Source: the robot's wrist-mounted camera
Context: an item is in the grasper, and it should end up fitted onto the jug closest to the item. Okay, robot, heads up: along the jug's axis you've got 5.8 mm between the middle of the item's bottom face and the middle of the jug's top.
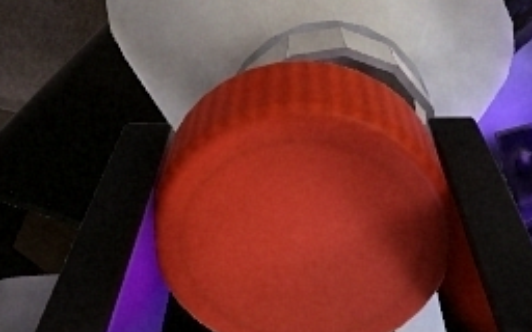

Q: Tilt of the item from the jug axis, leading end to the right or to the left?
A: right

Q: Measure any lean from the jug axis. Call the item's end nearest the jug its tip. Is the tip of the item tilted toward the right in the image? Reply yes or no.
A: yes

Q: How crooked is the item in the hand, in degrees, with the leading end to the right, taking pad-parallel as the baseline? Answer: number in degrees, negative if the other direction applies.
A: 0

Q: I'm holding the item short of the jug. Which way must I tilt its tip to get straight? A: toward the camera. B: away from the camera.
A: B

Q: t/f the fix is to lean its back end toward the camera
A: true
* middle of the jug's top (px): [333, 151]
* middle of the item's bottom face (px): [301, 175]
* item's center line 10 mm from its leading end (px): [302, 227]
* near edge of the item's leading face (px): [287, 55]
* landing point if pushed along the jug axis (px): [300, 154]
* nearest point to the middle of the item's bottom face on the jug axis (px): [336, 172]
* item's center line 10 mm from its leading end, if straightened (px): [304, 218]
